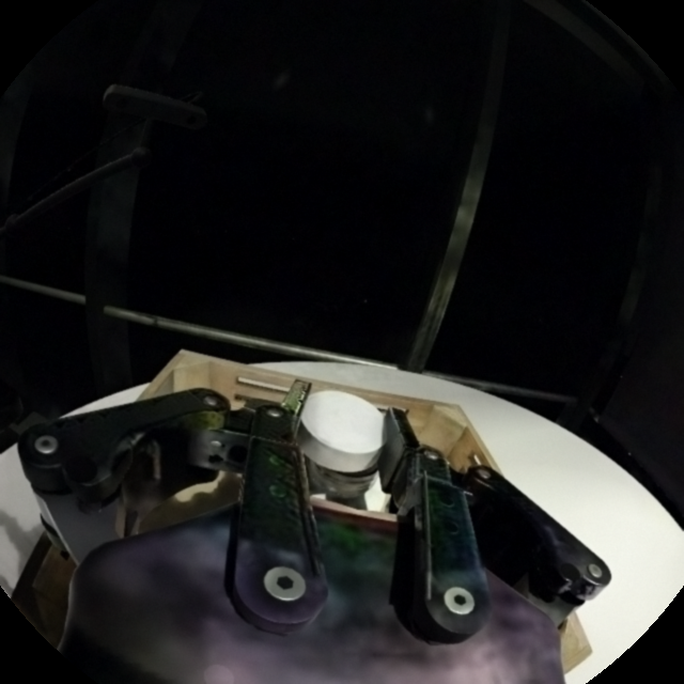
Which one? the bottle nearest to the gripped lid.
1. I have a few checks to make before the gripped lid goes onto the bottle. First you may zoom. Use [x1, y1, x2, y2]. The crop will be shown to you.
[220, 350, 420, 550]
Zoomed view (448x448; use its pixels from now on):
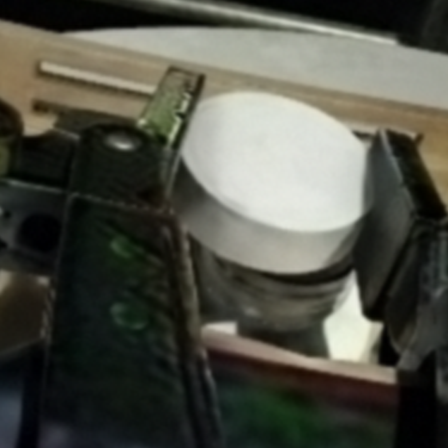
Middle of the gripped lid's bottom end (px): x=264, y=196

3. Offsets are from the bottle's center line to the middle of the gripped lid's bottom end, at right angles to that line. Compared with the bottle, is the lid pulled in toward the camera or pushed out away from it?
Pulled in

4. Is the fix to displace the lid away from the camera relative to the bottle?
Yes
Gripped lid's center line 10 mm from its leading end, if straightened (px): x=277, y=158
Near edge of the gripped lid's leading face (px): x=235, y=264
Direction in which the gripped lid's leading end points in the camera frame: [-0.28, 0.88, 0.39]
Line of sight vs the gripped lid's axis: 49 degrees
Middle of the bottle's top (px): x=289, y=223
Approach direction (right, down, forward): [-0.26, 0.89, 0.38]

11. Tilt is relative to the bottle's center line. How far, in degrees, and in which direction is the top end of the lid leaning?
2° to the right

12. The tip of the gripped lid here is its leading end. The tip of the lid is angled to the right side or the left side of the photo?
It is angled to the left side.
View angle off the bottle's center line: 48 degrees
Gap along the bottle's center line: 11.0 mm
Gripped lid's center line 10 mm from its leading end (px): x=279, y=159
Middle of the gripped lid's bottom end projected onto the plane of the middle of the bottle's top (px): x=251, y=233
